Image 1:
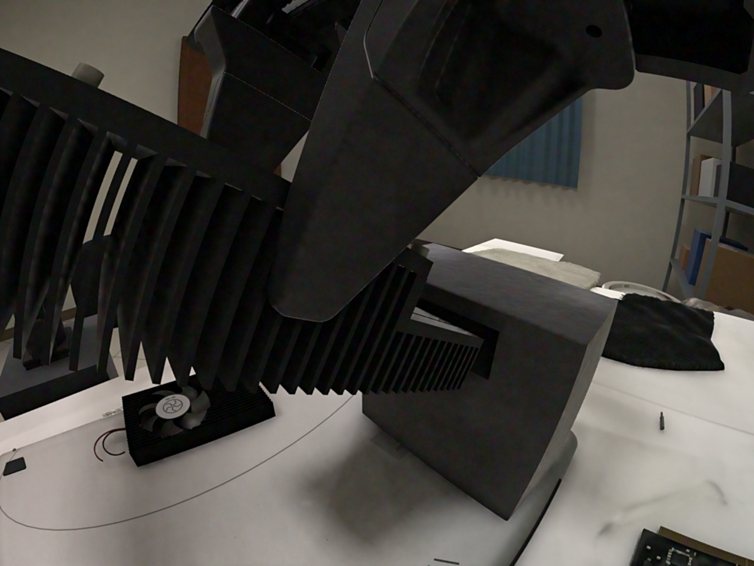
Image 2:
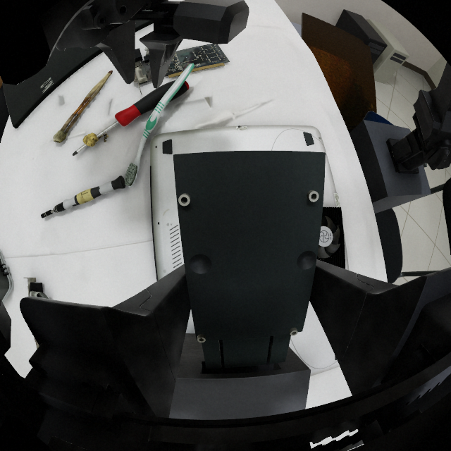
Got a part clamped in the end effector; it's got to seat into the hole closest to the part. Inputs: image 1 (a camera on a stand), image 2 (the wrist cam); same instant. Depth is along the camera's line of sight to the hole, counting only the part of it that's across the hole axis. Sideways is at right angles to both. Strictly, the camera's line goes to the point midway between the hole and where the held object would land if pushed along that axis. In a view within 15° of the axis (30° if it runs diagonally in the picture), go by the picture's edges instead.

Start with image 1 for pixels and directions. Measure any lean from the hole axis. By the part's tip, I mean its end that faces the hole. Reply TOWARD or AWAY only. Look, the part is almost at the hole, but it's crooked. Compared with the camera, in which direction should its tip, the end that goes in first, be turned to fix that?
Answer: TOWARD
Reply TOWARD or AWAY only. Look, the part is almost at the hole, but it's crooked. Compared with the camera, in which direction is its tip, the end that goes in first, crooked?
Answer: AWAY
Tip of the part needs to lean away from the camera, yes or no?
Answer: No
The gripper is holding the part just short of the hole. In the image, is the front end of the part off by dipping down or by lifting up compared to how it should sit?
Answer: down
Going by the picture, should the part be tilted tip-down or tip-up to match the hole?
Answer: tip-up
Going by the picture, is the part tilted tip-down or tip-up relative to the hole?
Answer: tip-down
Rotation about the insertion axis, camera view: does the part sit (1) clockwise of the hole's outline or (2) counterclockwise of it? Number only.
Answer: 1
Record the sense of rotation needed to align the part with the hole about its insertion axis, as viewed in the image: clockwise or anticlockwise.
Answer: anticlockwise
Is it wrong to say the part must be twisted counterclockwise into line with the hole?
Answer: No
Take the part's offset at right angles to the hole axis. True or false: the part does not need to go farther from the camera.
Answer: True
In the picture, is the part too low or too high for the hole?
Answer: It's too high in the picture.
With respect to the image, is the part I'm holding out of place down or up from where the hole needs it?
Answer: up
